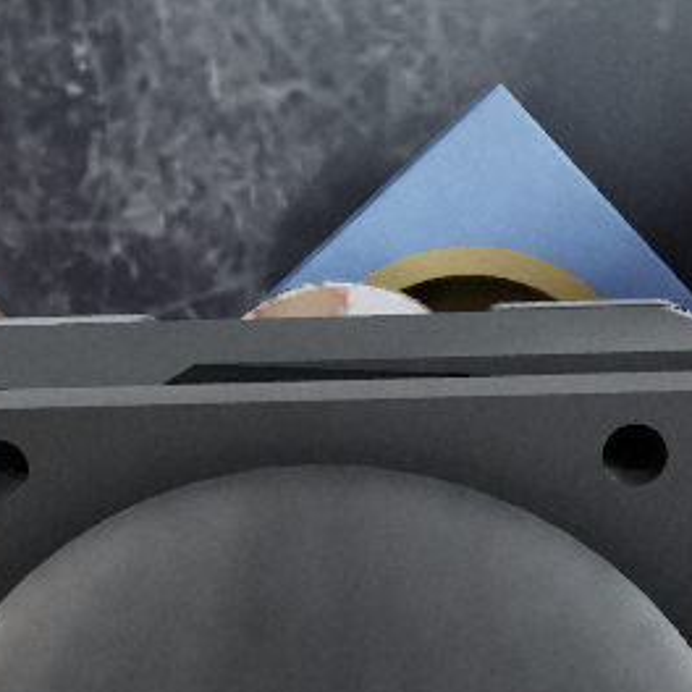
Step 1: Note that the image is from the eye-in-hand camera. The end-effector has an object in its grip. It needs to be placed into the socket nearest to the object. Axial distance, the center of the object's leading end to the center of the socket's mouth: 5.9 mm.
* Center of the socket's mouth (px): (466, 430)
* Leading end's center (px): (339, 424)
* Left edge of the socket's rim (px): (310, 442)
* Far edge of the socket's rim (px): (478, 578)
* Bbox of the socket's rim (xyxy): [309, 274, 628, 578]
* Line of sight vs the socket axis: 17°
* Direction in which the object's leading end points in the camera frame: [0.06, -0.09, 0.99]
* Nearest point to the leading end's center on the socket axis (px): (469, 439)
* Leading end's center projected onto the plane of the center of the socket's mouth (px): (341, 415)
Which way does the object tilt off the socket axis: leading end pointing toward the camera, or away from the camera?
Away
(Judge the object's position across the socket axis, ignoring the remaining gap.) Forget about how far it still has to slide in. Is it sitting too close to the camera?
Yes
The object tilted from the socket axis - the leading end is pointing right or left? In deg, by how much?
2° left
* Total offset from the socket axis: 25 mm
